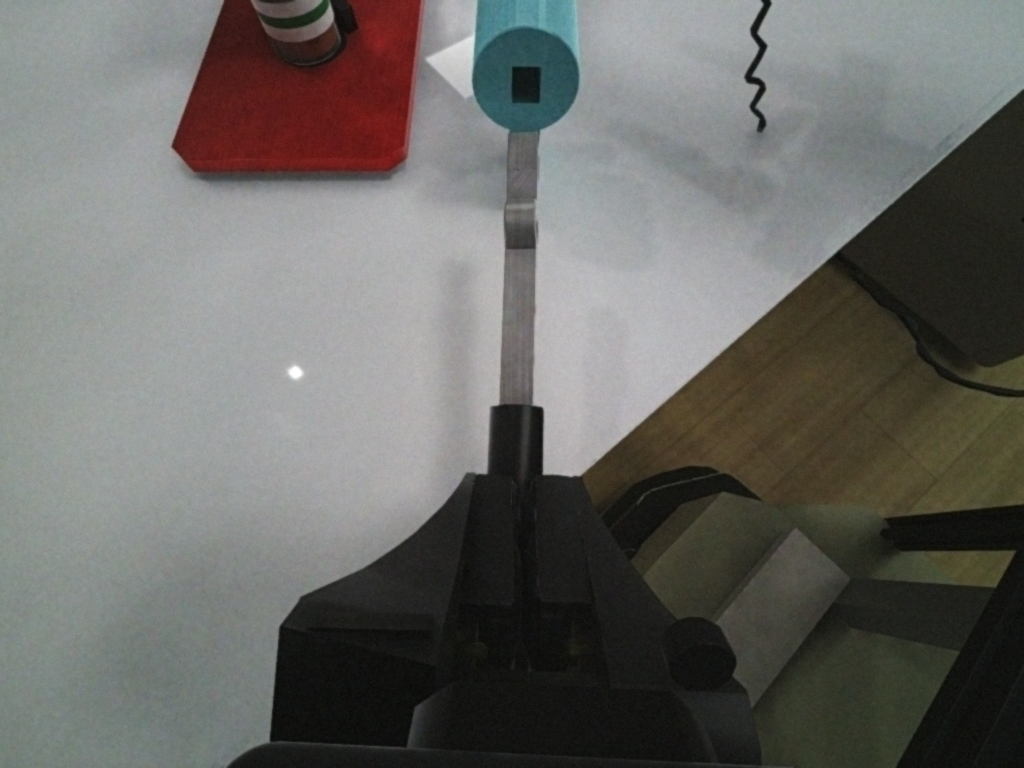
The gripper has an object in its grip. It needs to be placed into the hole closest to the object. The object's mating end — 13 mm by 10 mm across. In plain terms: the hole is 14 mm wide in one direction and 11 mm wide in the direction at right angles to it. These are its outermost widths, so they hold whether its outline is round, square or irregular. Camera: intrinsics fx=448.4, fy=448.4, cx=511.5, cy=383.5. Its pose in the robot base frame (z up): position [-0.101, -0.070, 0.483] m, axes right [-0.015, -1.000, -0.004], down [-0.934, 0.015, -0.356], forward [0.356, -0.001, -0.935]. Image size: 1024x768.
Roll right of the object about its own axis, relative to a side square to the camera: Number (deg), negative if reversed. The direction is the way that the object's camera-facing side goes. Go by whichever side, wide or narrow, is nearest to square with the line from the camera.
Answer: -6
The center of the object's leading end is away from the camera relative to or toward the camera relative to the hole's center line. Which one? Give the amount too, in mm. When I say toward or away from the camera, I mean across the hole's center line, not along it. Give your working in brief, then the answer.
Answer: Leading end at (524, 145), hole at (525, 85)
Gap along the axis ≈ 31.0 mm
Pushed straight in, it lands at (525, 84)
Its miss has a component of 1.5 px toward the camera
Scale that way ≈ 2.6 px/mm
Offset = 1.5 / 2.6 = 0.6 mm
Answer: 0.6 mm toward
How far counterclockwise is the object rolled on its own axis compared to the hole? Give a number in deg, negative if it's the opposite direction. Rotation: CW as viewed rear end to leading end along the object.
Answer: 6
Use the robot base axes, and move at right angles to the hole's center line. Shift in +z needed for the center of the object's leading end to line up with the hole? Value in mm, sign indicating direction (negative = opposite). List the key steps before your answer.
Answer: Move right ≈ 0.2 mm, along [-0.03, -1.00, 0.01]
Move away from the camera ≈ 0.6 mm, along [0.00, -0.01, -1.00]
z: 0.2 × 0.01 + 0.6 × -1.0 = -0.6 mm
Answer: -0.6
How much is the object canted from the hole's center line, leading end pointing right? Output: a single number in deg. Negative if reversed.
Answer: 1
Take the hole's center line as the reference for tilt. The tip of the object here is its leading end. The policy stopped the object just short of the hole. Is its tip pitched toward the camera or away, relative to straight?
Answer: Its tip is pitched toward the camera.
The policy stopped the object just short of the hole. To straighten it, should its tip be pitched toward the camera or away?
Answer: Its tip should be pitched away from the camera.
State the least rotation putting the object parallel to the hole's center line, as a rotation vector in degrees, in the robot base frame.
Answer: [0, 9, 1]
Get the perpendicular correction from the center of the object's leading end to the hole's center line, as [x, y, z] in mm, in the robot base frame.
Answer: [0.0, -0.3, -0.6]
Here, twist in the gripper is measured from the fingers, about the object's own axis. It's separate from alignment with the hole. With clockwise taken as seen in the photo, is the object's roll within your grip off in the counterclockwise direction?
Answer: Yes
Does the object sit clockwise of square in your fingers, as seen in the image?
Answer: No
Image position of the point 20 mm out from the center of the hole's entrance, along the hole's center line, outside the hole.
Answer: (525, 124)
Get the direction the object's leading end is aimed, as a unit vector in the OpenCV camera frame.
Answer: [0.03, -0.98, 0.21]
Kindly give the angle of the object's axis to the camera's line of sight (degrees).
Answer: 50
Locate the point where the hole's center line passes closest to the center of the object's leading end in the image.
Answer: (525, 146)
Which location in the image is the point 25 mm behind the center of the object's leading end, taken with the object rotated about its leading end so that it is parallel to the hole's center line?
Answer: (524, 201)
